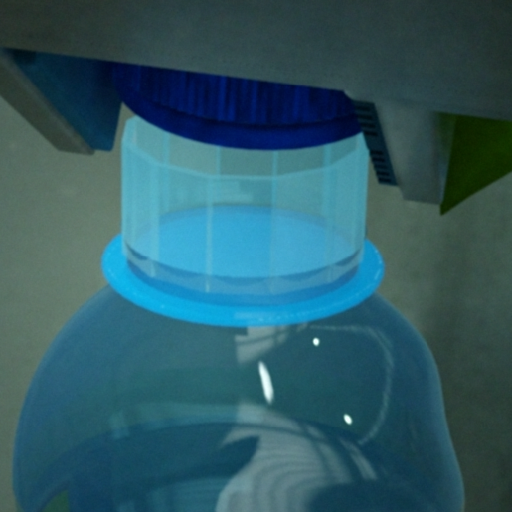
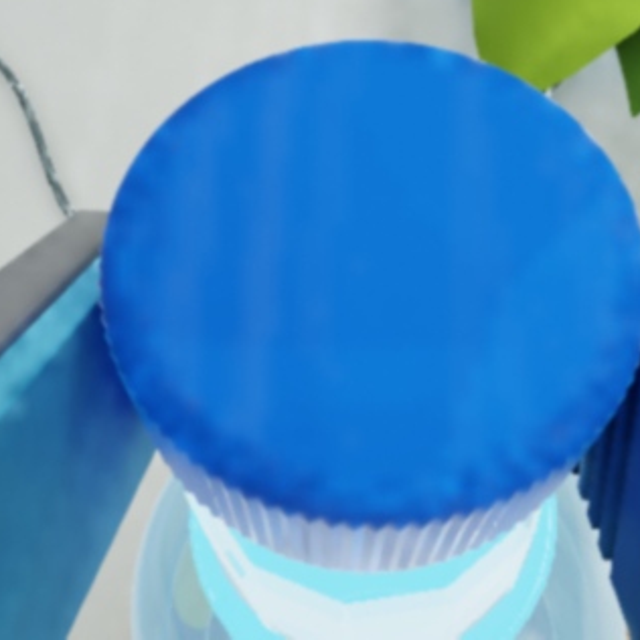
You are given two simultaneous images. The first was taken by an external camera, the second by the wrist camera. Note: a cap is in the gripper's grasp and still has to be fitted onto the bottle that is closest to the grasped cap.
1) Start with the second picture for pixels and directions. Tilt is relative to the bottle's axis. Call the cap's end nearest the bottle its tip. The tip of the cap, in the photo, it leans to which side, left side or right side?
left

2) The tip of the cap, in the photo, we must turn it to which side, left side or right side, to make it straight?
right

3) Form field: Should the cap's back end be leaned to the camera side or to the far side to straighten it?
The back end should be leaned 7.1° to the far side.

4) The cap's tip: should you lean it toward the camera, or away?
toward

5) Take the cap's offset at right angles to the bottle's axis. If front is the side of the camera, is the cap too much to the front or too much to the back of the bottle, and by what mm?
Too much to the back, 5.0 mm.
